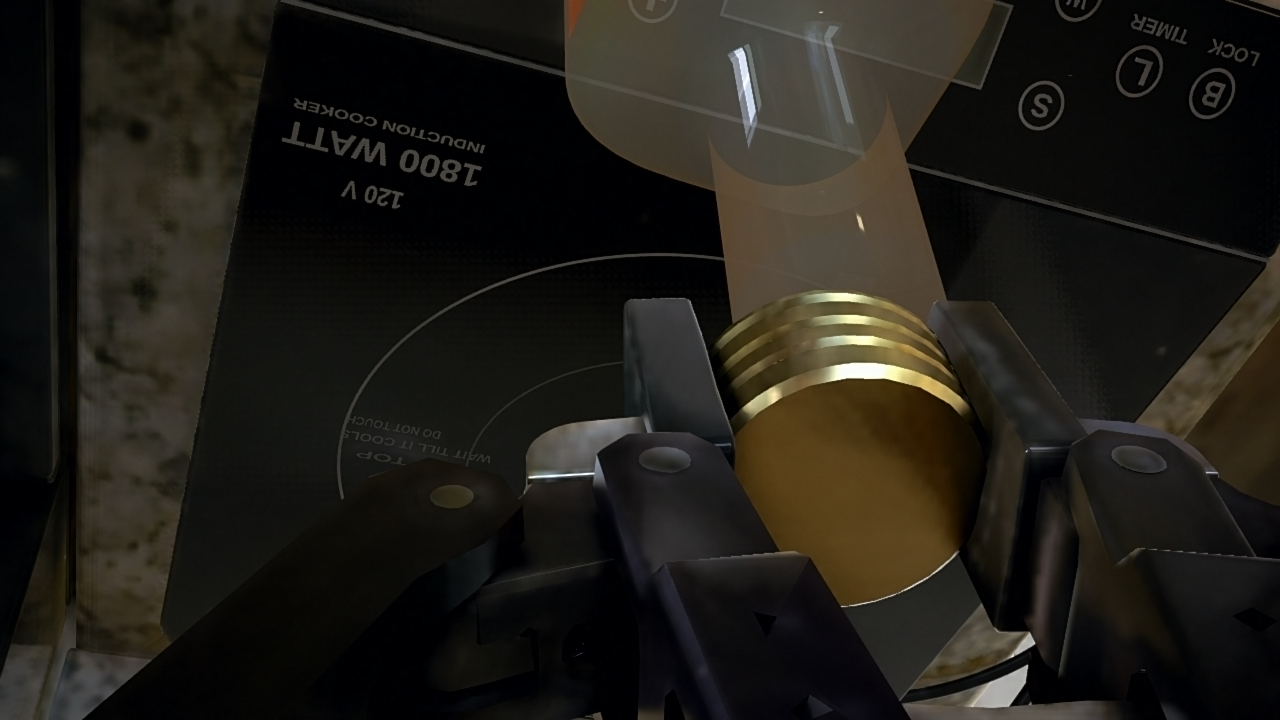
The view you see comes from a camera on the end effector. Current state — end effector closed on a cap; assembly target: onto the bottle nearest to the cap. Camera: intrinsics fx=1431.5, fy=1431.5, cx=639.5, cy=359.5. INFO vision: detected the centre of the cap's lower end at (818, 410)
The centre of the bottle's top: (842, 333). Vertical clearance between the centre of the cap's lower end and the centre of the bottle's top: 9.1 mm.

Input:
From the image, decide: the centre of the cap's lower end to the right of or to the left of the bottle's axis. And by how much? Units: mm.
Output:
Left, 4 mm

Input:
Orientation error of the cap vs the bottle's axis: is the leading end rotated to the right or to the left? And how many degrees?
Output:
Left, 4°

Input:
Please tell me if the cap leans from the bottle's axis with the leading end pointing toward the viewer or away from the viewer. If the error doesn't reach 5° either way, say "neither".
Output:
Away

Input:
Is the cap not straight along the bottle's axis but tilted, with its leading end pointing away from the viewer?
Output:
Yes

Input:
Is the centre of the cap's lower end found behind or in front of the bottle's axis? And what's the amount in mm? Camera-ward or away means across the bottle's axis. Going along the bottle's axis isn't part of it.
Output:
Behind, 2 mm

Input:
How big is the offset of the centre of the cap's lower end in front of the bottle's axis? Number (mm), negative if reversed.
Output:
-2
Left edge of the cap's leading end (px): (685, 441)
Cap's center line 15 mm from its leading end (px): (844, 488)
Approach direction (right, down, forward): [-0.04, -0.70, 0.71]
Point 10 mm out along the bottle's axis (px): (855, 395)
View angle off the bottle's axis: 45°
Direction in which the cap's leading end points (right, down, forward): [-0.07, -0.51, 0.86]
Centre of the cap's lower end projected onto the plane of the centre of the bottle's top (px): (808, 353)
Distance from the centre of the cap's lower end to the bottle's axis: 5 mm
